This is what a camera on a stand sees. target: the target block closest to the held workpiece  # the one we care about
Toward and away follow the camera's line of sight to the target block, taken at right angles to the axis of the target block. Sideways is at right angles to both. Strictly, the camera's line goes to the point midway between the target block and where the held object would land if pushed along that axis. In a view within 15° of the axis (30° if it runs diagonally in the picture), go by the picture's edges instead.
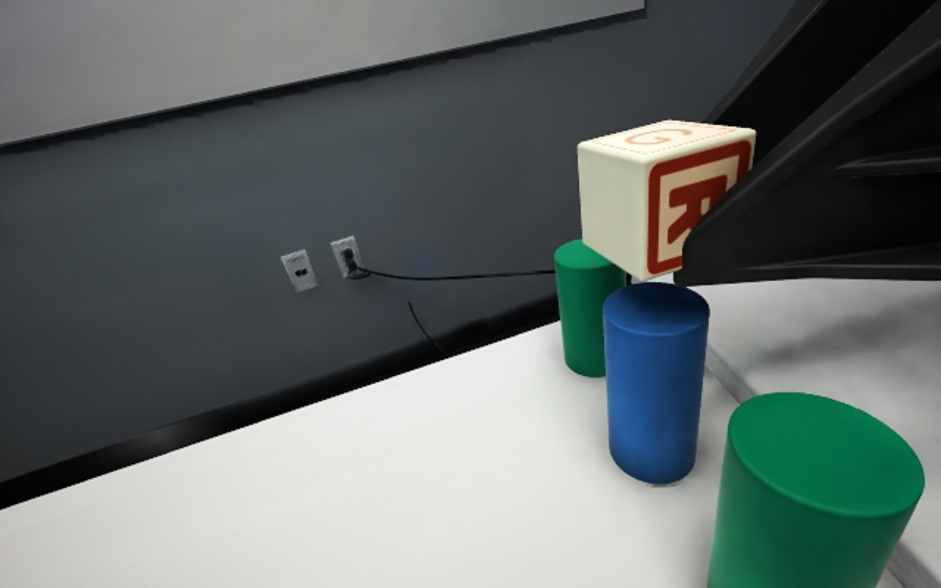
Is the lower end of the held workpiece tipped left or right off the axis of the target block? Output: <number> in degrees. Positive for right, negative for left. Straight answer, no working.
1

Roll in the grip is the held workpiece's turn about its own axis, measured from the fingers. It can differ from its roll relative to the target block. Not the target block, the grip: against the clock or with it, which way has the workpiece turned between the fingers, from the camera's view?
against

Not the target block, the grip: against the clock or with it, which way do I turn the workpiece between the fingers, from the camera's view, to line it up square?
with

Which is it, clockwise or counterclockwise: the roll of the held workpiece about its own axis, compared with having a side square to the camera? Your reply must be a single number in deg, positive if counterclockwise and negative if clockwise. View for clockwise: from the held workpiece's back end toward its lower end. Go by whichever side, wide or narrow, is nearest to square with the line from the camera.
35
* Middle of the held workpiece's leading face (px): (654, 248)
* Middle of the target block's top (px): (654, 305)
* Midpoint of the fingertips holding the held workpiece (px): (655, 238)
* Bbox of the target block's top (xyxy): [602, 281, 709, 333]
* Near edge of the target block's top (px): (653, 334)
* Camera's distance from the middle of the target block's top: 13.6 cm
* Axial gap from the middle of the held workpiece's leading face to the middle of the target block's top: 18 mm
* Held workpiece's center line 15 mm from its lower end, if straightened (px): (655, 194)
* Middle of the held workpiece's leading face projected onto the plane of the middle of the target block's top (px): (653, 305)
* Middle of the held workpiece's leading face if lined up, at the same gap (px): (655, 247)
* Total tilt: 1°
